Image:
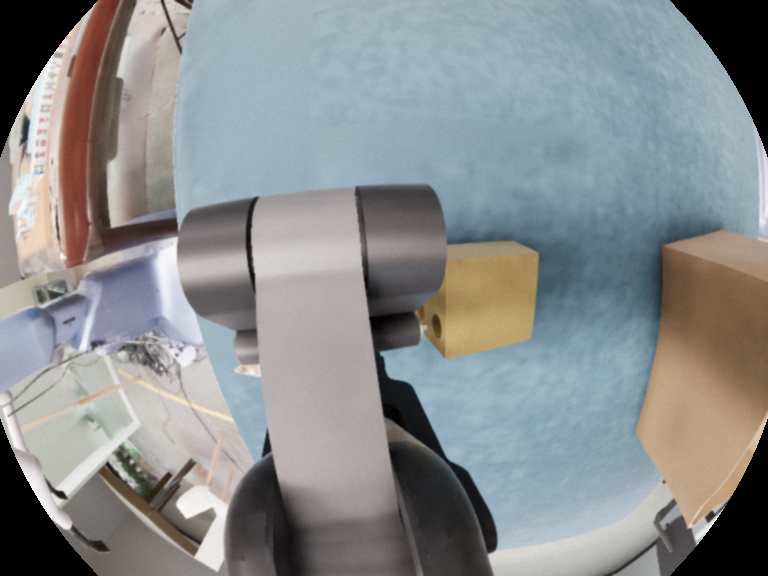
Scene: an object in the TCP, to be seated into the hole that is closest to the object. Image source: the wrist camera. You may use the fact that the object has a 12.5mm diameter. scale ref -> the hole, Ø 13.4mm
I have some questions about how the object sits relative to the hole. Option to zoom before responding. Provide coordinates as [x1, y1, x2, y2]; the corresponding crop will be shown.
[370, 260, 470, 360]
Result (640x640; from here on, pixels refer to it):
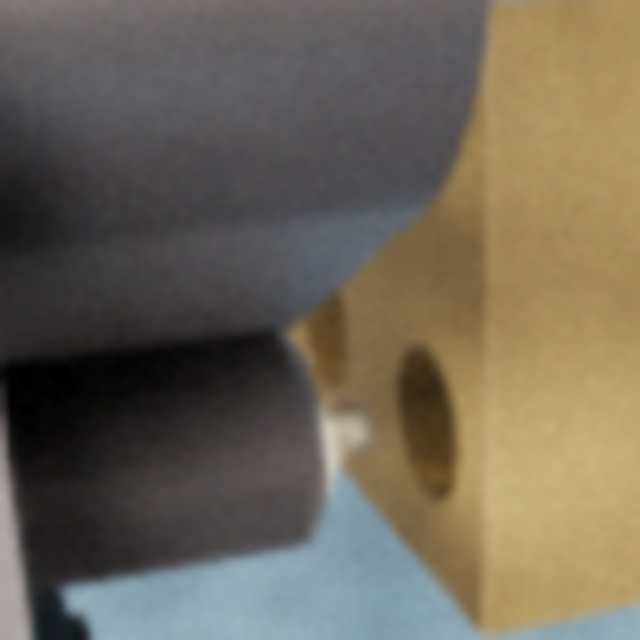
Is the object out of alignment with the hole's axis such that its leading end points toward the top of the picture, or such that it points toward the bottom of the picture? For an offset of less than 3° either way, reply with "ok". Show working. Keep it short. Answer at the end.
Leading end at (361, 423)
10 mm back along its center line: (256, 451)
If it were straight, that would be at (245, 442)
The difference has a component of 11.2 px toward the bottom of the picture
At about 12.41 px/mm, that's 11.2 / 12.41 = 0.9 mm
Its rear end leans asin(0.9 / 10) = 5° that way, so its leading end points toward the top of the picture
So: up
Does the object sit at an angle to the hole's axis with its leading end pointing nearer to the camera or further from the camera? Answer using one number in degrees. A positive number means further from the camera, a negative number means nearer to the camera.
12
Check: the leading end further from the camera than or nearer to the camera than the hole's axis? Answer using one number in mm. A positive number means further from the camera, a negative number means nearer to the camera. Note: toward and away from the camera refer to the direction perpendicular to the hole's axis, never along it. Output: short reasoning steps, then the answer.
Leading end at (361, 423), hole at (427, 422)
Gap along the axis ≈ 6.6 mm
Pushed straight in, it lands at (435, 410)
Its miss has a component of 10.4 px nearer to the camera
Scale that way ≈ 4.1 px/mm
Offset = 10.4 / 4.1 = 2.5 mm
So: -2.5
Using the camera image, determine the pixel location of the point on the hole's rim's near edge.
(455, 418)
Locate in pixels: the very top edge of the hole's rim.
(414, 344)
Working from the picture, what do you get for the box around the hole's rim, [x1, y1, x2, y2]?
[398, 344, 457, 500]
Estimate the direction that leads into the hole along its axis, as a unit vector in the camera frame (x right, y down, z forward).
[0.98, -0.12, 0.18]
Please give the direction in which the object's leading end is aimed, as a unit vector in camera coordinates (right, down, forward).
[0.91, -0.17, 0.39]
